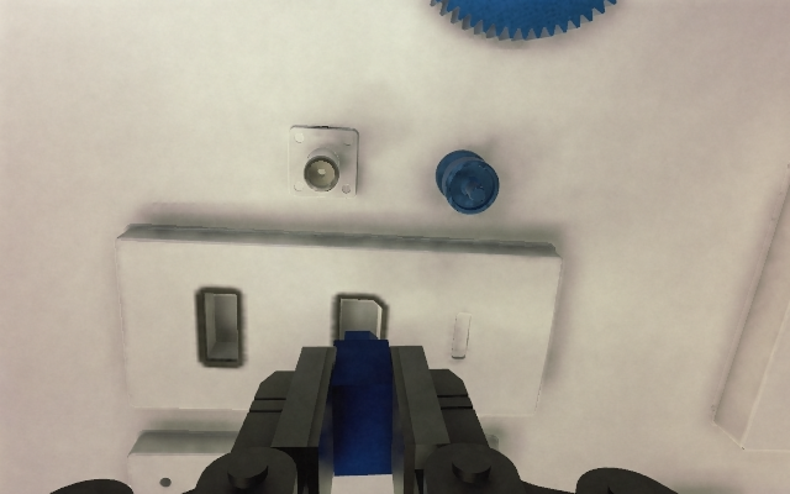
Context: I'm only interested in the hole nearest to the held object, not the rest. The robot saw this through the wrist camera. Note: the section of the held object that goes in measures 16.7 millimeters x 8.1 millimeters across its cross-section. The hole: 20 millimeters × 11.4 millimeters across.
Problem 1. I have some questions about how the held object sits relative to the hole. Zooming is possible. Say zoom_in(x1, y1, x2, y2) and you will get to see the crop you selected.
zoom_in(230, 200, 450, 420)
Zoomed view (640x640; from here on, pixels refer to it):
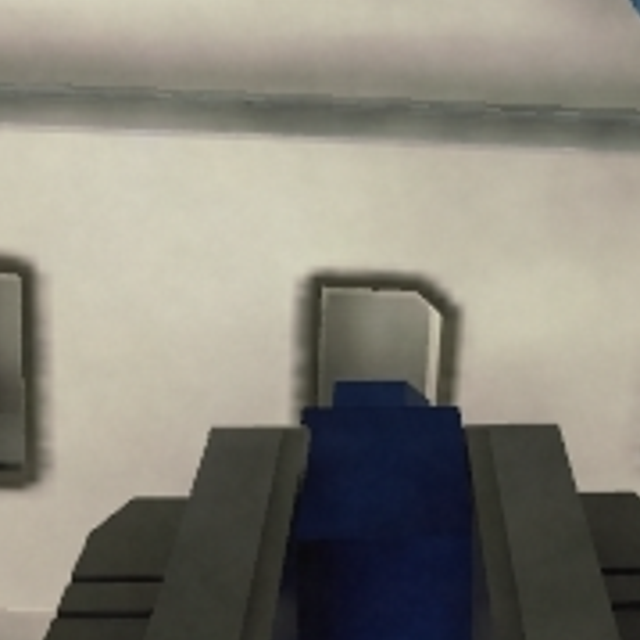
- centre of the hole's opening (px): [377, 387]
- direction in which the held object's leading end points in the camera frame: [-0.07, -0.32, 0.95]
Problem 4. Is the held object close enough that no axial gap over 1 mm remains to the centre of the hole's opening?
no
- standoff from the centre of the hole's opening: 0.0193 m
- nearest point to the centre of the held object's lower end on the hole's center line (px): [381, 498]
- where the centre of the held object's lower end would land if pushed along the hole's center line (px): [379, 362]
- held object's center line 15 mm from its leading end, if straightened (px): [387, 579]
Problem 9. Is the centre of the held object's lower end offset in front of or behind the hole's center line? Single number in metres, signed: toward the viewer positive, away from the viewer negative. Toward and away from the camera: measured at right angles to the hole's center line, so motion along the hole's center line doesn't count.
0.0025
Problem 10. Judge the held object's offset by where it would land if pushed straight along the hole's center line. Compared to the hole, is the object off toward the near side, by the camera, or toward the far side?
Toward the near side, 2.5 mm.
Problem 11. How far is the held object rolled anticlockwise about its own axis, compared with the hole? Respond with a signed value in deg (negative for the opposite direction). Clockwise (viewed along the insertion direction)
4
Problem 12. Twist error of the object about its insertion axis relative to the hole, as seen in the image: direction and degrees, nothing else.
counterclockwise 4°
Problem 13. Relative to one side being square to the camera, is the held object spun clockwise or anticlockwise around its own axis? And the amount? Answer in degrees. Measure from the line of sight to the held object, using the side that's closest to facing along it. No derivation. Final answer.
0°
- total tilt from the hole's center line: 1°
